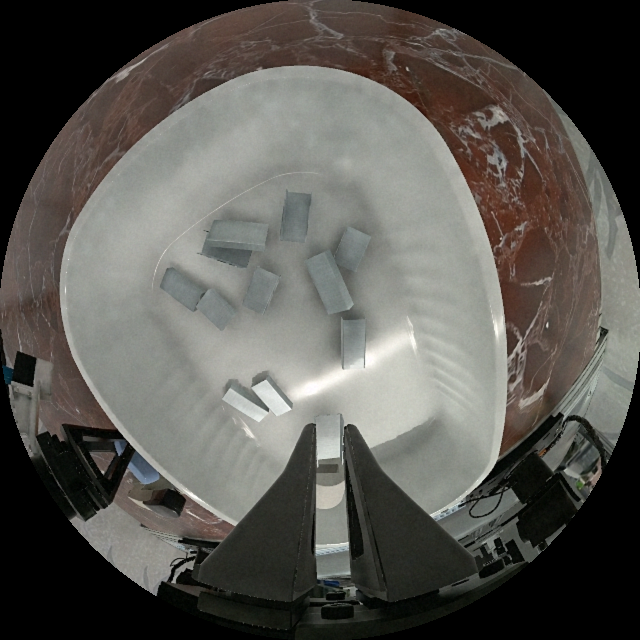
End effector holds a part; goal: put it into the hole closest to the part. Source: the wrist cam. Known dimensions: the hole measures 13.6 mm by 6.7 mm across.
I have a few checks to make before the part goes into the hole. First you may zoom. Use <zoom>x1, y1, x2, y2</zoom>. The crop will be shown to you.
<zoom>260, 410, 370, 520</zoom>
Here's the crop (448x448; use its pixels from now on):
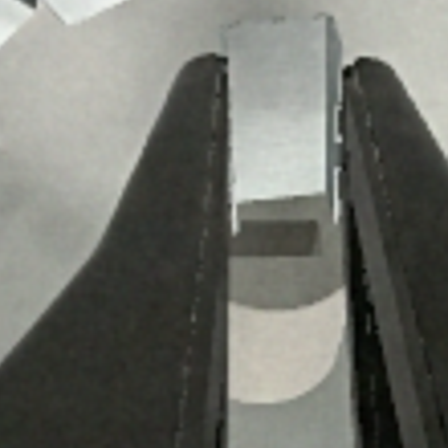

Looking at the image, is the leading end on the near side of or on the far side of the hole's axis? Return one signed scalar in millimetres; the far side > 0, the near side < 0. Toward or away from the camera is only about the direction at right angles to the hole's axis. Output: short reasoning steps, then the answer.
Leading end at [283, 211], hole at [273, 238]
Gap along the axis ≈ 15.8 mm
Pushed straight in, it lands at [274, 275]
Its miss has a component of 35.9 px to the near side
Scale that way ≈ 5.51 px/mm
Offset = 35.9 / 5.51 = 6.5 mm
So: -6.5

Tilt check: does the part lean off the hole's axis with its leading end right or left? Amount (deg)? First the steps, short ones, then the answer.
Leading end at [283, 211]
20 mm back along its center line: [280, 98]
If it were straight, that would be at [296, 109]
The difference has a component of 17.4 px left
At about 8.86 px/mm, that's 17.4 / 8.86 = 2.0 mm
Its tail end leans asin(2.0 / 20) = 6° that way, so its leading end points right
So: right, 6 degrees

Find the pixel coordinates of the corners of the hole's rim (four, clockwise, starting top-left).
[225, 220], [318, 220], [323, 255], [225, 257]

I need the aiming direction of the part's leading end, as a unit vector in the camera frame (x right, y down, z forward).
[0.04, 0.98, 0.20]
